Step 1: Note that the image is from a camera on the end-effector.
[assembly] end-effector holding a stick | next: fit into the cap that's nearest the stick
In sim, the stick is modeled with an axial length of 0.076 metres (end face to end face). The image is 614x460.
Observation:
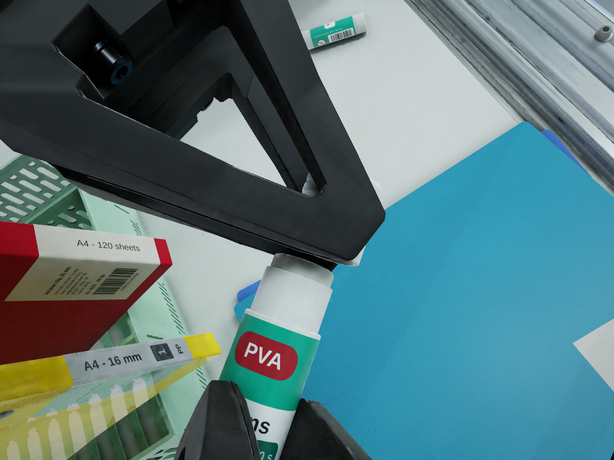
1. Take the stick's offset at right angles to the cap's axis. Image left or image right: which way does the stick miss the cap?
Image left
